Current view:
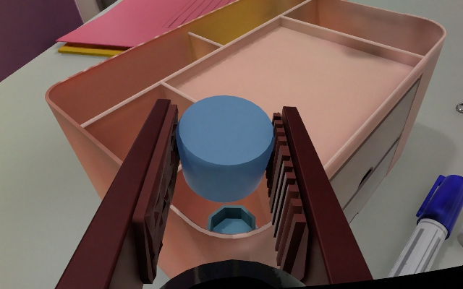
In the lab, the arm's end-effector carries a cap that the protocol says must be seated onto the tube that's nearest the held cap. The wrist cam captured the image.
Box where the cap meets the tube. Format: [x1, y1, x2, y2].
[150, 79, 360, 289]
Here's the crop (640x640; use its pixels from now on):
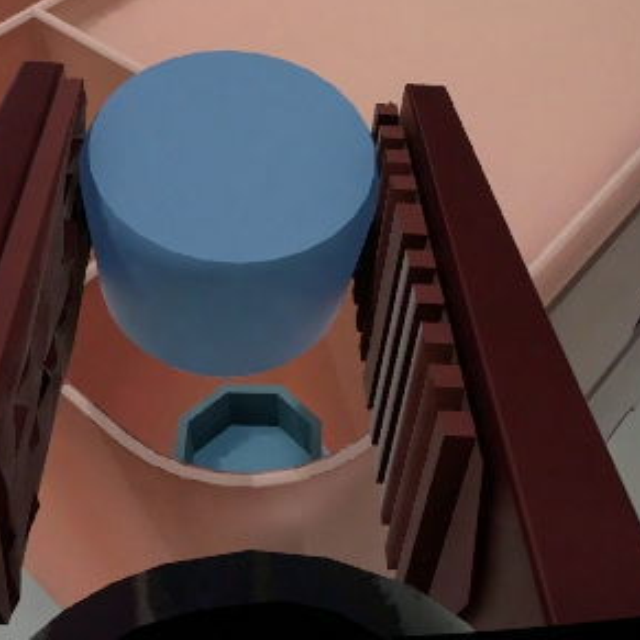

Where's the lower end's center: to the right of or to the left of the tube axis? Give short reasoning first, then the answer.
Lower end at [222, 279], tube at [247, 445]
Gap along the axis ≈ 33.3 mm
Pushed straight on, it lands at [243, 449]
Its miss has a component of 4.8 px to the left
Scale that way ≈ 7.62 px/mm
Offset = 4.8 / 7.62 = 0.6 mm
=> Left

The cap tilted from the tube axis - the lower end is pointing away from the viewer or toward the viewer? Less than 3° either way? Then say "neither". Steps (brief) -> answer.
If it were straight, the cap would be seen about 42° from end-on
It's seen about 35° from end-on
Its back end leans 42 - 35 = 7° toward the viewer, so its lower end points away from the viewer
=> Away

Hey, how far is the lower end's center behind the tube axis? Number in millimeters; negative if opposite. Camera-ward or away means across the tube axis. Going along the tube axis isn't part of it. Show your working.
Lower end at [222, 279], tube at [247, 445]
Gap along the axis ≈ 33.3 mm
Pushed straight on, it lands at [243, 449]
Its miss has a component of 3.4 px toward the viewer
Scale that way ≈ 6.63 px/mm
Offset = 3.4 / 6.63 = 0.5 mm
=> -0.5

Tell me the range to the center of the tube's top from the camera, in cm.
13.2 cm

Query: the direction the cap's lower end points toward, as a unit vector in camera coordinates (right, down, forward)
[-0.06, 0.64, 0.77]

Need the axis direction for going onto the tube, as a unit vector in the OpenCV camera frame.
[0.06, 0.72, 0.69]

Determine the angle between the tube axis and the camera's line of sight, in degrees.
33°

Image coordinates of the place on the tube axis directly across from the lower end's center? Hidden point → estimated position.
[228, 274]
